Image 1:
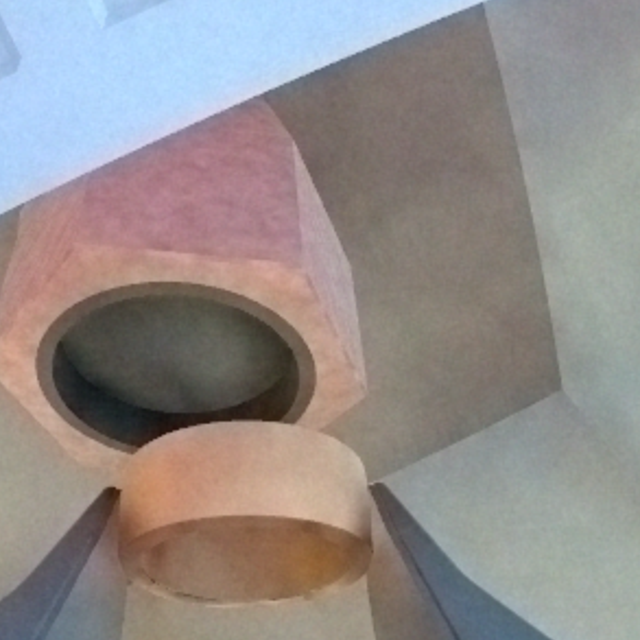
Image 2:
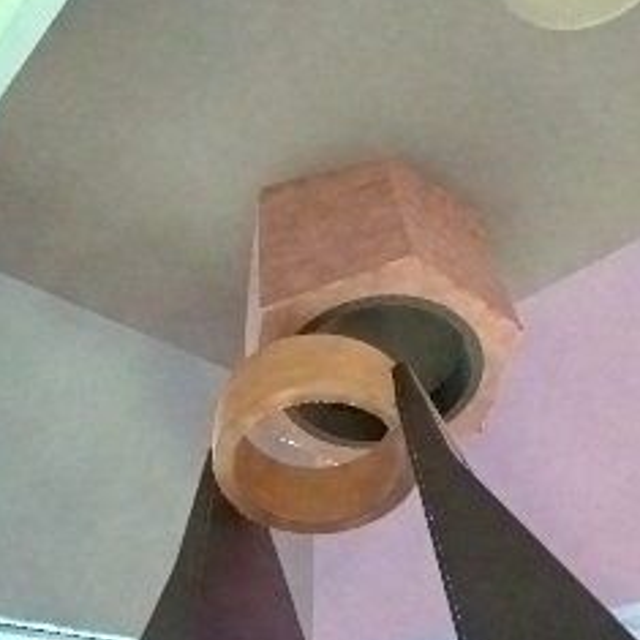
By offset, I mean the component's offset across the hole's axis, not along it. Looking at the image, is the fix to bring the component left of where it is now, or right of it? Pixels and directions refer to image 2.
The fix is to bring it right.
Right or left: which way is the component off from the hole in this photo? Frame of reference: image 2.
It's off to the left.
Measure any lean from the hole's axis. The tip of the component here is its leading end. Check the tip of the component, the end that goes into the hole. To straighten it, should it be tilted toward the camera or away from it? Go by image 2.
Toward the camera
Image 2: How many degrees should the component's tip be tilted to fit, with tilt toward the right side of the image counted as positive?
-2.1°
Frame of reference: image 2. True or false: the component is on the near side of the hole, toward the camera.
True
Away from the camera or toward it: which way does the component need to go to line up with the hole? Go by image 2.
away
